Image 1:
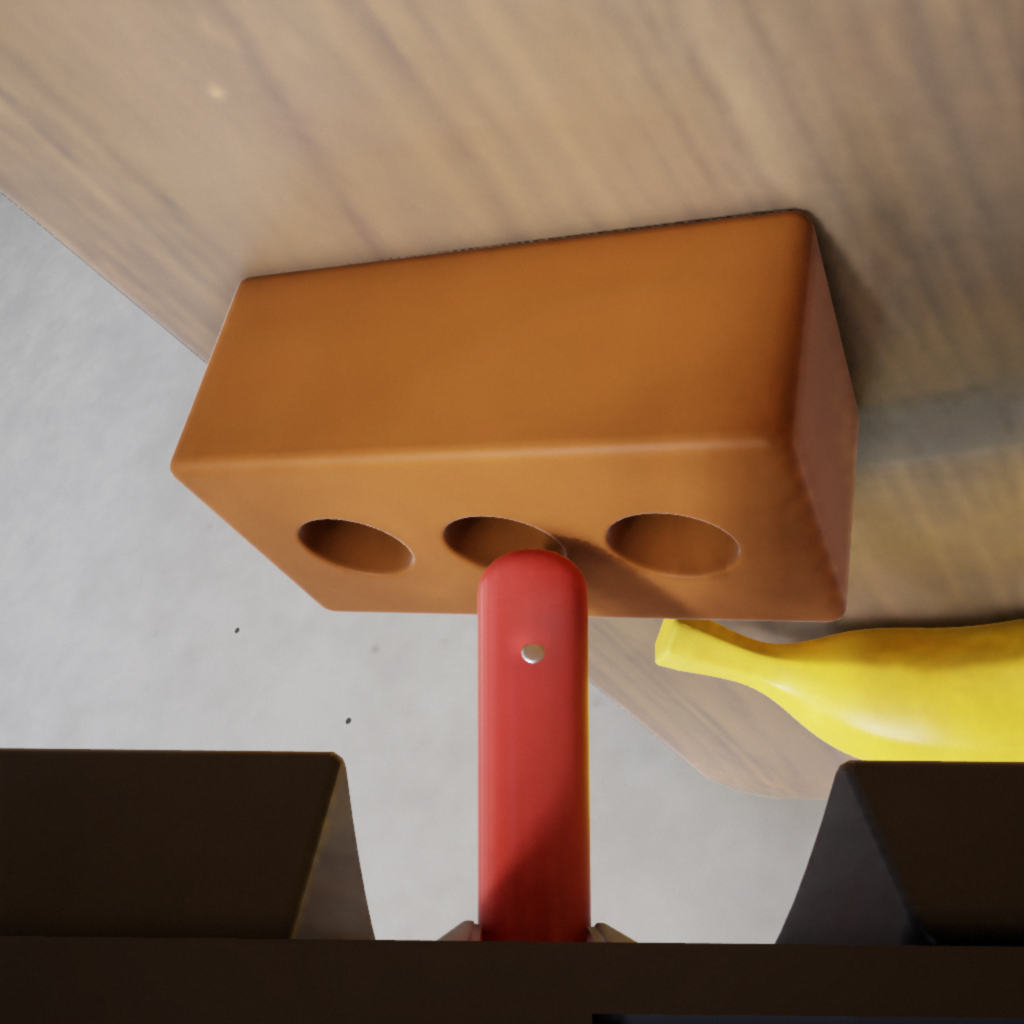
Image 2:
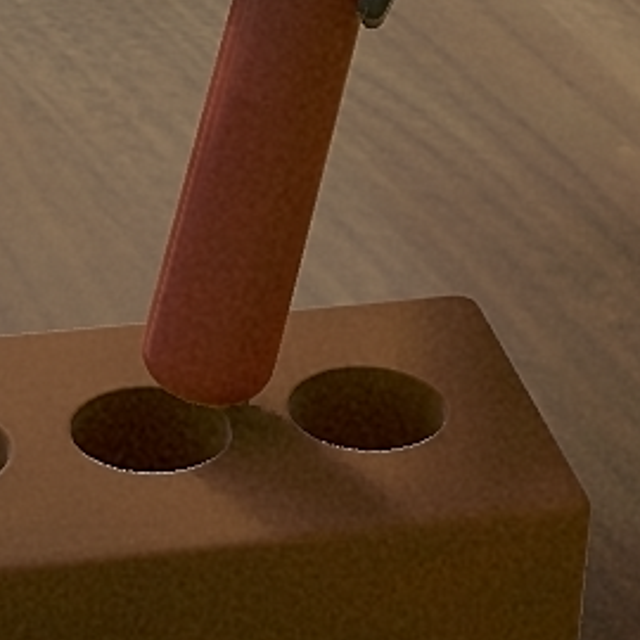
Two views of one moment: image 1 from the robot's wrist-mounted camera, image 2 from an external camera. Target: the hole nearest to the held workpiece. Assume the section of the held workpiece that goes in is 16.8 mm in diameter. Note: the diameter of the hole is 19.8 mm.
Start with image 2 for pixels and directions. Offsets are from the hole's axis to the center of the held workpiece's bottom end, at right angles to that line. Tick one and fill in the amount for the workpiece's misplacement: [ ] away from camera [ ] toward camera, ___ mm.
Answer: Away from camera, 4.2 mm
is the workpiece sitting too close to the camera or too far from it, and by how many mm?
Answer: too far from the camera, 4.2 mm
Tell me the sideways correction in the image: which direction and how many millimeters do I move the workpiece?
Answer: Left, 5.8 mm
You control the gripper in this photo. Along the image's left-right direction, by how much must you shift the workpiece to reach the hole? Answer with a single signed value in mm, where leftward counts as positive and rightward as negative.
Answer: +5.8 mm
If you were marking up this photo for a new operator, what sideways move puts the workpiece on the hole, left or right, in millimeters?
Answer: Left, 5.8 mm
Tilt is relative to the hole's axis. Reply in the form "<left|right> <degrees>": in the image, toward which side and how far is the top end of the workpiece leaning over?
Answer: right 10
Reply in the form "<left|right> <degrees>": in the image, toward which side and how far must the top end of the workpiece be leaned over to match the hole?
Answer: left 10
